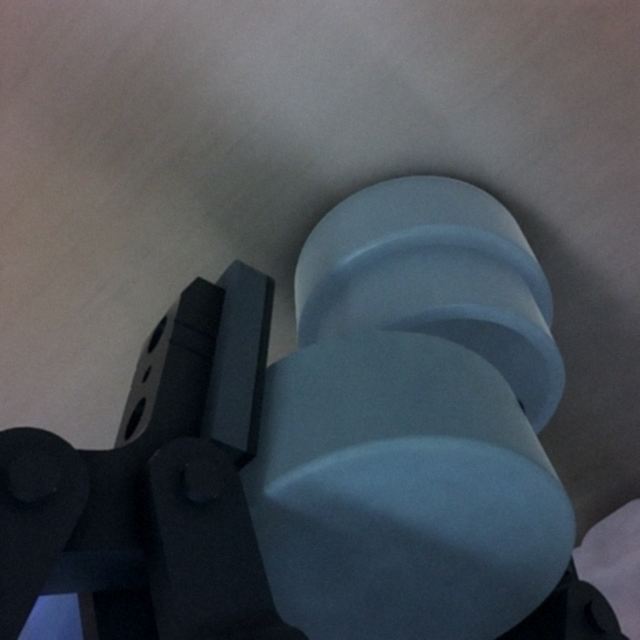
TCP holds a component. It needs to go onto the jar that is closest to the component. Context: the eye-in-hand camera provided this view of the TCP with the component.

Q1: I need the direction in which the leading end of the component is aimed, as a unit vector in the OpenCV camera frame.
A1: [-0.12, -0.57, 0.81]

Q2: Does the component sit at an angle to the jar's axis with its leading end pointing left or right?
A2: Left

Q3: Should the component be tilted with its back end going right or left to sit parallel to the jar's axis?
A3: Left

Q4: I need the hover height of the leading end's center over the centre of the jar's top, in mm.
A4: 11.6

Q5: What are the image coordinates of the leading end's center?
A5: [365, 459]

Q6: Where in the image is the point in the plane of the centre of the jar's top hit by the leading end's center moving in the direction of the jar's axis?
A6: [358, 409]

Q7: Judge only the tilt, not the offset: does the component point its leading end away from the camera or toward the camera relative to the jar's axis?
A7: Away

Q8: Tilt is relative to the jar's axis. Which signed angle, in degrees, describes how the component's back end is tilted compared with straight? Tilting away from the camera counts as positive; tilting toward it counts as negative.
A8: -3.0°

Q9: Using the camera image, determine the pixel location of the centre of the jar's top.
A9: [444, 401]
